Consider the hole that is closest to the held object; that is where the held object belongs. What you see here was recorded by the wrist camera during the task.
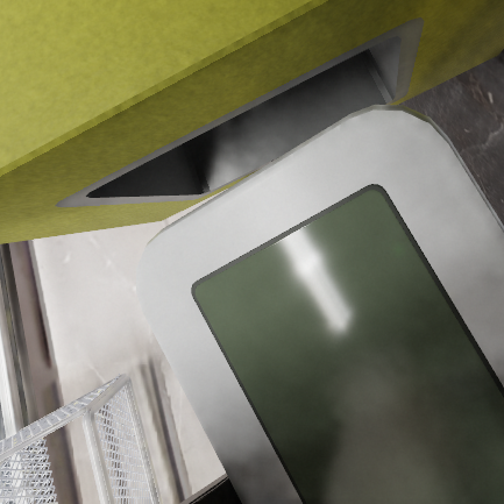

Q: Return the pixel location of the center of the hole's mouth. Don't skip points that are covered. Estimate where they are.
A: (272, 137)

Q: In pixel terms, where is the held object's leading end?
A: (281, 162)

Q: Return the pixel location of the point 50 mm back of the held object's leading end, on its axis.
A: (378, 330)

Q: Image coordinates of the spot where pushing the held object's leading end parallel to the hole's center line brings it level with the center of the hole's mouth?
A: (271, 138)

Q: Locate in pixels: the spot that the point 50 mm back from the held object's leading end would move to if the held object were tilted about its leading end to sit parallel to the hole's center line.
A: (363, 359)

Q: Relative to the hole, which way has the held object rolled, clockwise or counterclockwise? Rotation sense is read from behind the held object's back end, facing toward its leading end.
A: counterclockwise

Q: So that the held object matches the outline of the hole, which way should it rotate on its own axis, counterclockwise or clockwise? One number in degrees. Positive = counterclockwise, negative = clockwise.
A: -6

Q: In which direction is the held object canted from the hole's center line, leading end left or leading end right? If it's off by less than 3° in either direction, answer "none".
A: left

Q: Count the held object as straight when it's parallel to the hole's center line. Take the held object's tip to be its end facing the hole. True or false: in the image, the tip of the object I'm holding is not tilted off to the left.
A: False

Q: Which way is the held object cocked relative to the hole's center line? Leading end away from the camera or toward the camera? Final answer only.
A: toward

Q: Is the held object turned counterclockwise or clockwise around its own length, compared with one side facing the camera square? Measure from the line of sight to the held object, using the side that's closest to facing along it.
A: counterclockwise

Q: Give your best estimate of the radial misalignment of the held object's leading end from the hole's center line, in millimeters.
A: 0.2 mm
